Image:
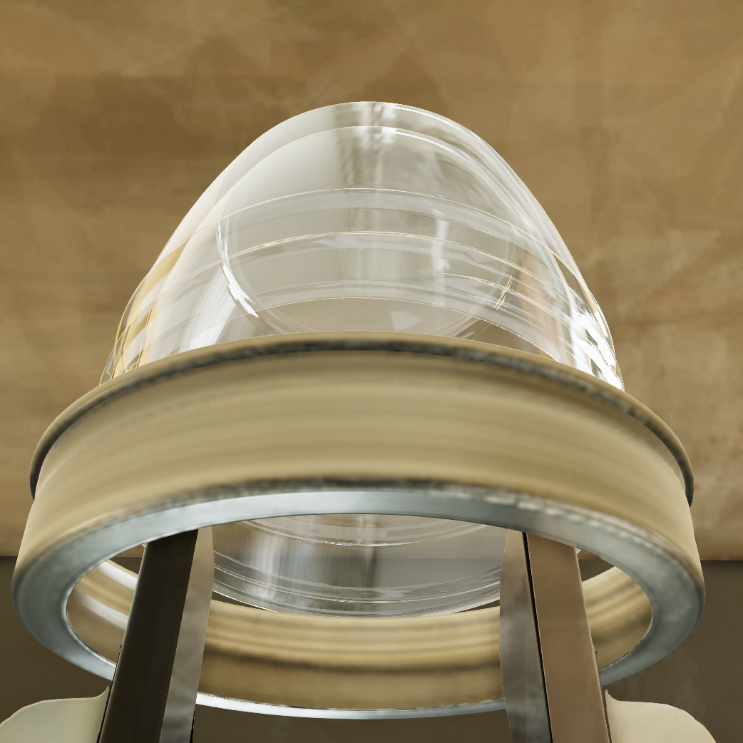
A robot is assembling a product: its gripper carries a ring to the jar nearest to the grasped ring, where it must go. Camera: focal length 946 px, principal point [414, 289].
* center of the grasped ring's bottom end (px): [366, 511]
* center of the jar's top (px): [362, 484]
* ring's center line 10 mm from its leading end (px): [364, 582]
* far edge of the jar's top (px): [358, 624]
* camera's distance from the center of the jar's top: 15.2 cm
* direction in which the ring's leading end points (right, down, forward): [-0.01, -0.79, 0.62]
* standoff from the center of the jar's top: 13.6 mm
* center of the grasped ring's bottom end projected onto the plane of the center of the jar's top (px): [368, 436]
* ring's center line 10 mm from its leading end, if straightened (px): [364, 574]
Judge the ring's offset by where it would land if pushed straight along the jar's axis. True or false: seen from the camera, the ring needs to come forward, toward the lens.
False
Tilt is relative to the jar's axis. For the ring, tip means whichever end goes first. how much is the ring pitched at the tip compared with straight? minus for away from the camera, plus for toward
+11°
